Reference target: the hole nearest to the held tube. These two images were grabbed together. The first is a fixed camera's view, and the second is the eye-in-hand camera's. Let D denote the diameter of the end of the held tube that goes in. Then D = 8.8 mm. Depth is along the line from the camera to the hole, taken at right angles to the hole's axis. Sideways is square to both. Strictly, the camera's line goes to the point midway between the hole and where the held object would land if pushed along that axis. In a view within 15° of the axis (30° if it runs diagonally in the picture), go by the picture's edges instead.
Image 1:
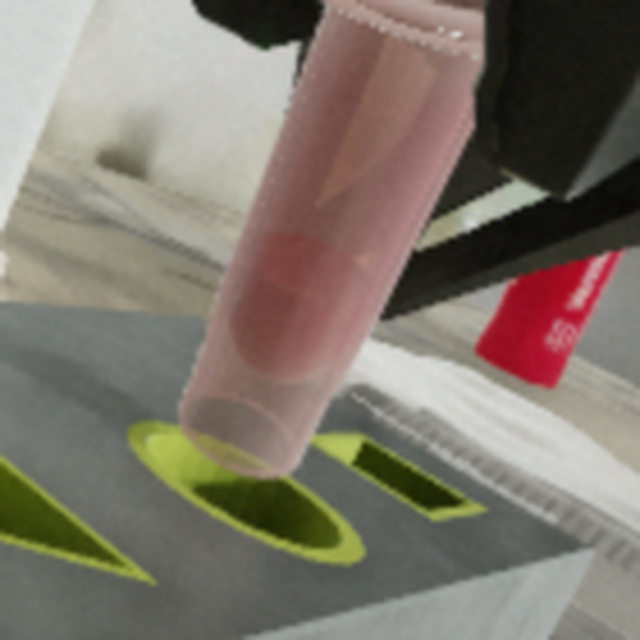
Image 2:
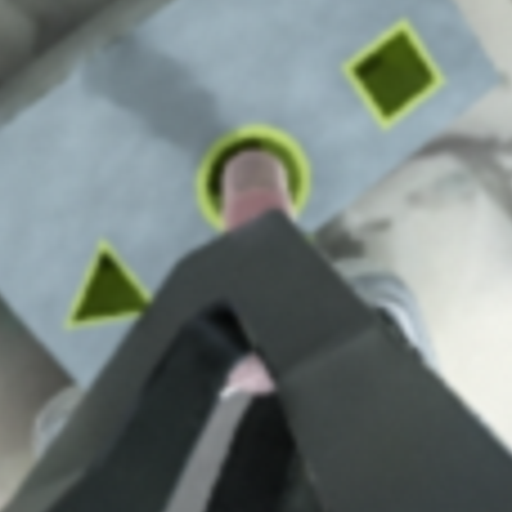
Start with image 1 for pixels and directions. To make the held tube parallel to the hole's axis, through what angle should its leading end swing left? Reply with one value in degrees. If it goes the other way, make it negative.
0.8

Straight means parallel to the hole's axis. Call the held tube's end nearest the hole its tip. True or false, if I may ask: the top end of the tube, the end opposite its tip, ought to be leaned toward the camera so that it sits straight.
False

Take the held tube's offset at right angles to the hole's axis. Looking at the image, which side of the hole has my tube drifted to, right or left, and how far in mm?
Left, 1.6 mm

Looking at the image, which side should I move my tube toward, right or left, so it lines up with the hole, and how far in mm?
Right, 1.6 mm

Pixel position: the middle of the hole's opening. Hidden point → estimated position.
[242, 487]

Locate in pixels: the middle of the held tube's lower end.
[238, 432]

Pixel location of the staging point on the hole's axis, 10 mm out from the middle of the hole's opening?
[307, 349]

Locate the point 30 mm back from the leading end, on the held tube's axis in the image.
[419, 21]

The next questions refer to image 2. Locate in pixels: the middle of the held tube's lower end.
[254, 176]

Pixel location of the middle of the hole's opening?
[254, 183]

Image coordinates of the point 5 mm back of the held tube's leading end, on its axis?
[256, 197]

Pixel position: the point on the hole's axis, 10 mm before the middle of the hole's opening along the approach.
[276, 202]

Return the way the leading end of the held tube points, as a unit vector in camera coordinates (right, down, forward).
[-0.09, -0.43, 0.90]

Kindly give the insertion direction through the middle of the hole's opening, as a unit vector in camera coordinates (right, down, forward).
[-0.32, -0.13, 0.94]

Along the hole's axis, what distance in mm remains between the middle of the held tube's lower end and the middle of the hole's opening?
2.8 mm

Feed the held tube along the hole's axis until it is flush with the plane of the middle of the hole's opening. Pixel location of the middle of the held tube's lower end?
[248, 171]

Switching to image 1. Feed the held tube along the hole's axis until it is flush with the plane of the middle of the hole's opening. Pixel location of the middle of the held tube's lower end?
[220, 470]

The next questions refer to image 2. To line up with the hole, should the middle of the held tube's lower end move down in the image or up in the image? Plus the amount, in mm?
down, 1.7 mm

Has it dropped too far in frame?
No

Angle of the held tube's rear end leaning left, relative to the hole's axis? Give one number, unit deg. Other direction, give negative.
12.1

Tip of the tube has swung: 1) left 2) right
2
